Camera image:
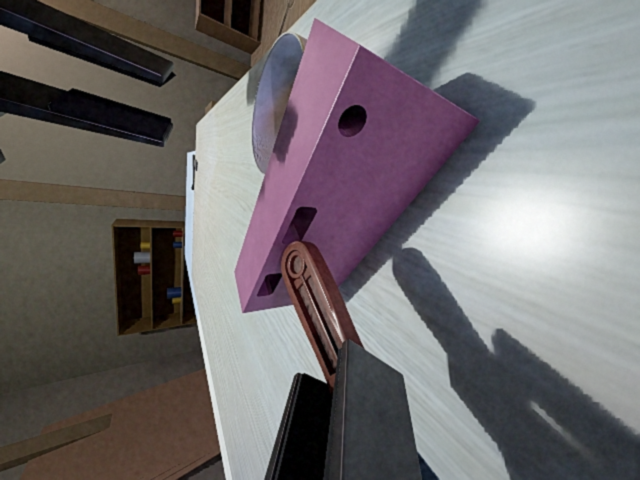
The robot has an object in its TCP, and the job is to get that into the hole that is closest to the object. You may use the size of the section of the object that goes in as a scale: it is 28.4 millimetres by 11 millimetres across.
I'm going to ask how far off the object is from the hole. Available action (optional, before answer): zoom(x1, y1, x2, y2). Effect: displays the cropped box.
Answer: zoom(190, 140, 420, 370)
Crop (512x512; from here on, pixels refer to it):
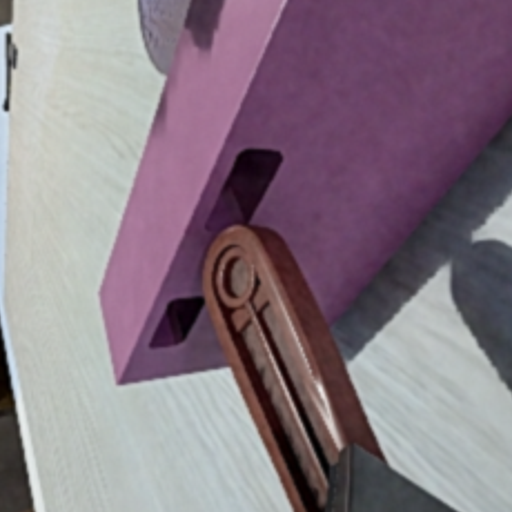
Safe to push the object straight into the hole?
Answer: Not yet. Tilt the object's tail end 2° toward the camera, pivoting on its leading end. Roll it 12° counterclockwise, as seen from its tail end. Shift the object 8.0 mm right and 12.0 mm toward the camera. Then push it straight in.
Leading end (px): [229, 237]
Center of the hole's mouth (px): [243, 193]
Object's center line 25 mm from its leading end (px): [262, 313]
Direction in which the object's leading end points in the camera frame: [-0.40, -0.75, 0.52]
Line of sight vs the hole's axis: 51°
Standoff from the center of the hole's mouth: 2.9 mm
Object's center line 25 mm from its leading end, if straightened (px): [259, 313]
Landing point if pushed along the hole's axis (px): [226, 229]
